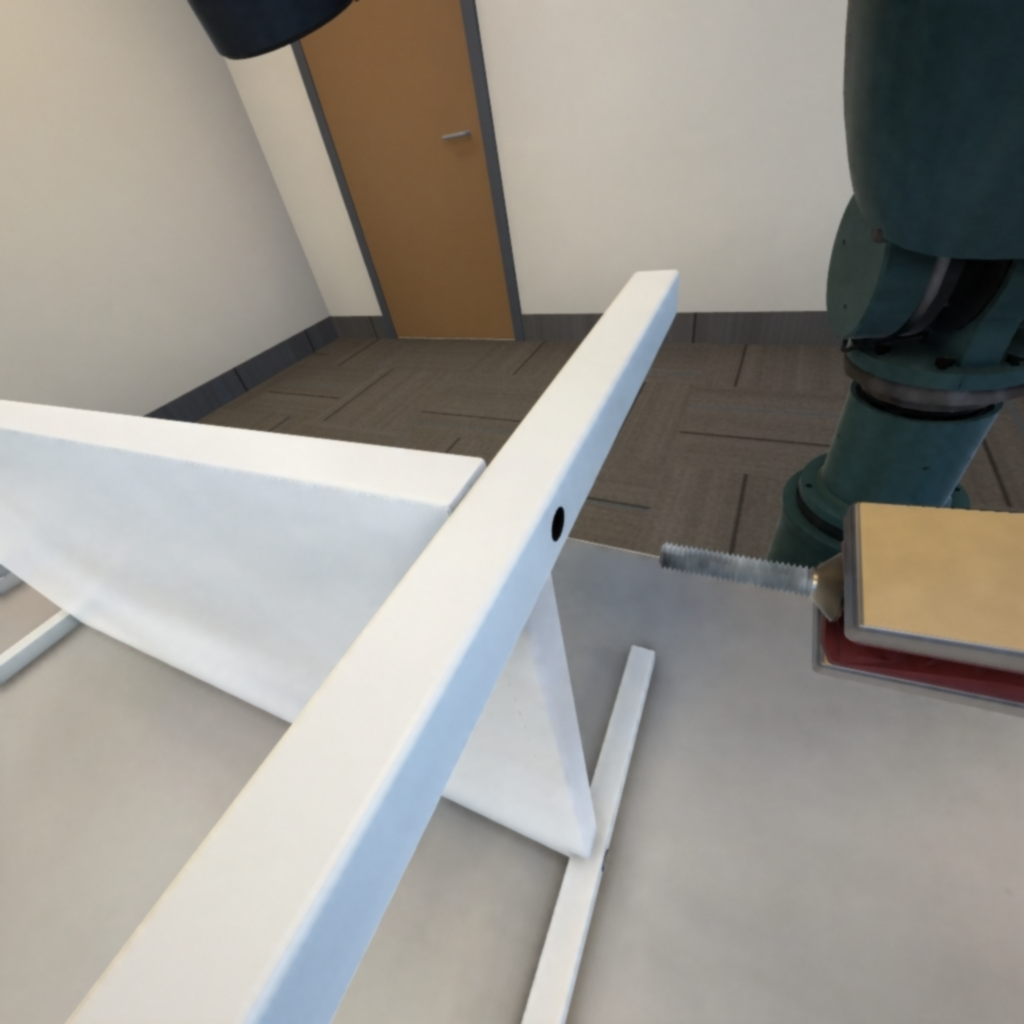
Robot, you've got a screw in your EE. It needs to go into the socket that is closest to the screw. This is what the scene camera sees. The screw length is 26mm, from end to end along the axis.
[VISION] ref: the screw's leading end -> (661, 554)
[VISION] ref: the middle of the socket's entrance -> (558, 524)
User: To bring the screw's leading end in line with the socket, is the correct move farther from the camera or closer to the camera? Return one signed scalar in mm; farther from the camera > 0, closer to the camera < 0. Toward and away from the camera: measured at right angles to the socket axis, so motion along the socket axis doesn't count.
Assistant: -4.7
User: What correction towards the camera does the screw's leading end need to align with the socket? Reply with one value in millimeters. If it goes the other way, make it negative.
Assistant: 4.7
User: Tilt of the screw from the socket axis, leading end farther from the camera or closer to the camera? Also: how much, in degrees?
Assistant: Farther, 1°
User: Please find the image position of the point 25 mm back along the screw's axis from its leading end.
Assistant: (834, 586)
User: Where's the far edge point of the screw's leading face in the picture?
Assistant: (662, 554)
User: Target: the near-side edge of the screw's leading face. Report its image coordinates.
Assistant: (659, 554)
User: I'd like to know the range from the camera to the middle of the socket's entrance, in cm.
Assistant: 8.2 cm
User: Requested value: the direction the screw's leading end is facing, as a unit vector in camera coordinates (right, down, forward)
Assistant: [-0.89, -0.15, 0.42]
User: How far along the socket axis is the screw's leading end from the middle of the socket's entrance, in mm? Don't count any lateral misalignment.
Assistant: 17.7 mm
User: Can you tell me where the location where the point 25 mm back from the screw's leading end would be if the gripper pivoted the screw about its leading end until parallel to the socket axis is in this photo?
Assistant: (833, 586)
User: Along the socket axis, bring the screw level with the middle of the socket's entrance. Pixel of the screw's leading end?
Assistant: (563, 536)
